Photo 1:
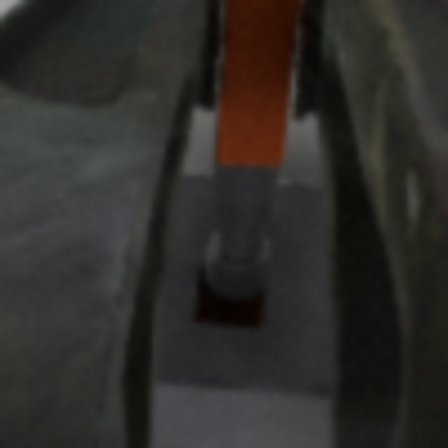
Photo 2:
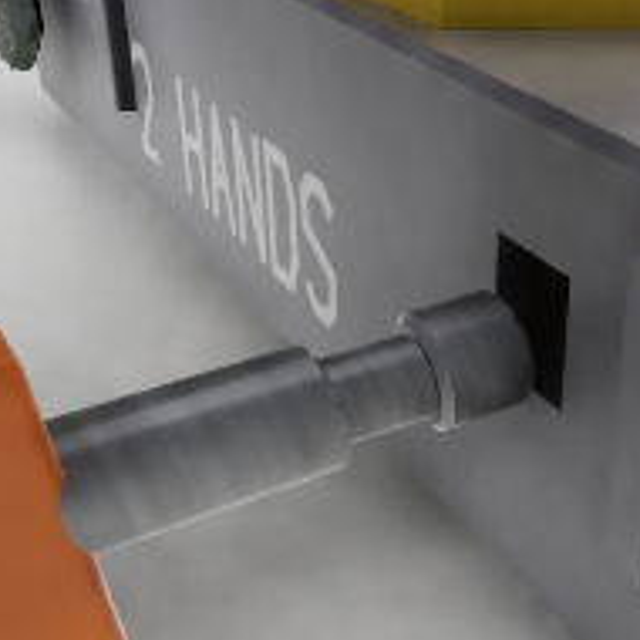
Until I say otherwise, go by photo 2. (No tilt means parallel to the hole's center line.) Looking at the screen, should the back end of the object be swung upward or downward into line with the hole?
upward
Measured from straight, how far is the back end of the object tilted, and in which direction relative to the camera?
2.5°, away from the camera
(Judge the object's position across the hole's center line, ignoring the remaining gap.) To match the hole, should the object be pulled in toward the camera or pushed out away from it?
Pulled in
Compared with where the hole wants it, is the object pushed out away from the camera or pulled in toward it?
Pushed out
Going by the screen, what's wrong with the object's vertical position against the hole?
It's low
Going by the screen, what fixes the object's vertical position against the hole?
Bring it higher
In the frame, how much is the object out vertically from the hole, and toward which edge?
1.4 mm, toward the bottom edge
